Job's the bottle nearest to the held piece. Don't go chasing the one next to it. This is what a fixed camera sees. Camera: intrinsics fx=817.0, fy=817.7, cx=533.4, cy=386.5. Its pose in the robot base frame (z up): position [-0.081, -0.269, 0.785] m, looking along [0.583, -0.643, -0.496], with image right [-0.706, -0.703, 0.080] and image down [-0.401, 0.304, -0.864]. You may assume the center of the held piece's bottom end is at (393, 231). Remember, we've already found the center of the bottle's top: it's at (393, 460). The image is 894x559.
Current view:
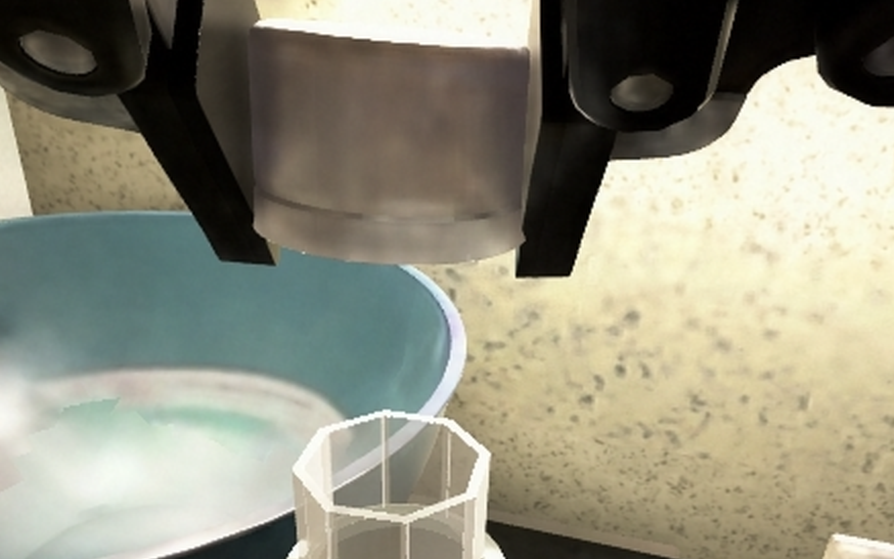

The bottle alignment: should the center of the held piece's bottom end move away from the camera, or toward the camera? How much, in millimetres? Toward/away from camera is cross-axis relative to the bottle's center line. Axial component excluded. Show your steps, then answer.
Bottom at (393, 231), bottle at (393, 460)
Gap along the axis ≈ 31.7 mm
Pushed straight on, it lands at (395, 451)
Its miss has a component of 9.1 px away from the camera
Scale that way ≈ 4.18 px/mm
Offset = 9.1 / 4.18 = 2.2 mm
=> toward, 2.2 mm
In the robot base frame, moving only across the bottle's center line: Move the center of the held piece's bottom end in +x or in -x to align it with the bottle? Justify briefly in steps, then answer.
Move right ≈ -0.2 mm, along [-0.60, -0.80, 0.00]
Move away from the camera ≈ -2.2 mm, along [0.80, -0.60, 0.00]
x: -0.2 × -0.6 + -2.2 × 0.8 = -1.6 mm
=> -x
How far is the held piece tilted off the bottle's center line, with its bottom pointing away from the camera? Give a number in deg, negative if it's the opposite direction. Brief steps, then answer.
If it were straight, the held piece would be seen about 70° from end-on
It's seen about 77° from end-on
Its top leans 77 - 70 = 7° away from the camera, so its bottom points toward the camera
=> -7
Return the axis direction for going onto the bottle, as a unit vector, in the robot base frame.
[0.00, 0.00, -1.00]
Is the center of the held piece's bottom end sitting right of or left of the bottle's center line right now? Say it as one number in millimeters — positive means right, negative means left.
0.2
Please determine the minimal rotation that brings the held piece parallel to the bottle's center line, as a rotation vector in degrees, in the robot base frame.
[-5, -5, 0]
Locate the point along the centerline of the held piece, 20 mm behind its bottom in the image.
(395, 50)
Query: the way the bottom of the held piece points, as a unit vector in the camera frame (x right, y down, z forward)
[-0.08, 0.92, 0.39]
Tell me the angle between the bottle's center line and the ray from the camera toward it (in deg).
55 deg
